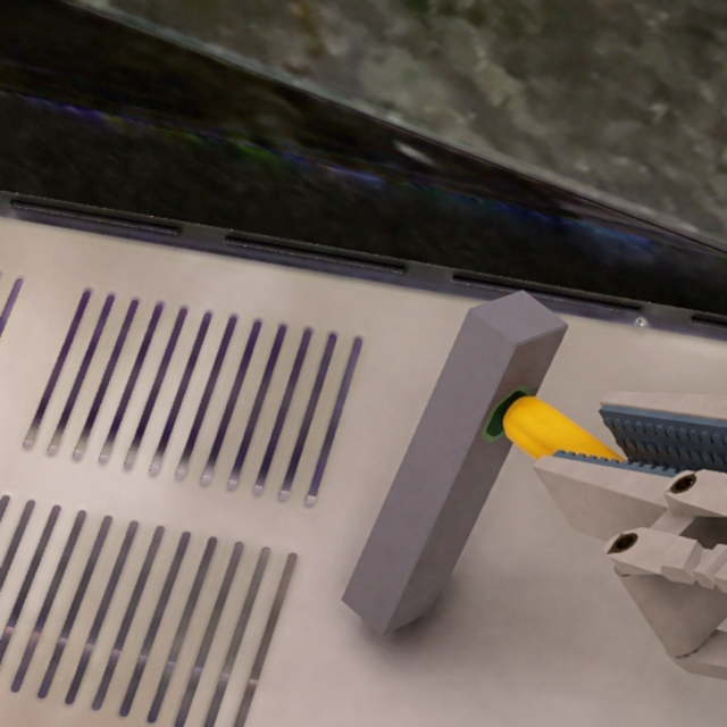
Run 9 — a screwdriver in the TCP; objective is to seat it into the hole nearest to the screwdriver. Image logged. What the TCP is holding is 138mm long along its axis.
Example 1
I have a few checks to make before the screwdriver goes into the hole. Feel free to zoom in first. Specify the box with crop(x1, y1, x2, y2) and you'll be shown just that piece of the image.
crop(460, 320, 610, 470)
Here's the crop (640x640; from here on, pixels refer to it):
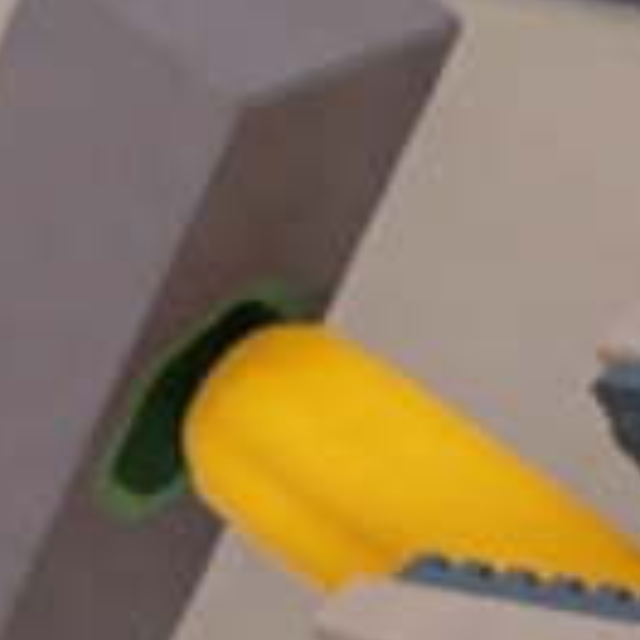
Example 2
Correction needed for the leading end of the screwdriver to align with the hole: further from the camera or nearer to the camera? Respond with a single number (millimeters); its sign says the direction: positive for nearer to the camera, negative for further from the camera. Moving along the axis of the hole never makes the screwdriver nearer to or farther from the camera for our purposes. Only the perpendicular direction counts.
-3
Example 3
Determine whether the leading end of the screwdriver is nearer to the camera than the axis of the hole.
Yes
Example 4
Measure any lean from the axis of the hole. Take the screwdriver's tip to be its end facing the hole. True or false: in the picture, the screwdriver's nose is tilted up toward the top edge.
False
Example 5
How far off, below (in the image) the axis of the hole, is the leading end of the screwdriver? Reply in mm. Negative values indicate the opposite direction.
-2
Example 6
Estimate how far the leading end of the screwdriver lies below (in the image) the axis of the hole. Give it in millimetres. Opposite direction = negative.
-2
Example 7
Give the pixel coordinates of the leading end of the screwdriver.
(231, 388)
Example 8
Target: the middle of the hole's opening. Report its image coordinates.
(198, 398)
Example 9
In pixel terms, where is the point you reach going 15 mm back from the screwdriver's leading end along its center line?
(424, 531)
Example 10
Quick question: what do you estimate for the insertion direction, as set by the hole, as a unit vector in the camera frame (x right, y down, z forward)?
[-0.70, -0.57, 0.43]
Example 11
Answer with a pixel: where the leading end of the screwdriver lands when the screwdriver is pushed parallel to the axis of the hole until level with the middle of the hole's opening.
(199, 363)
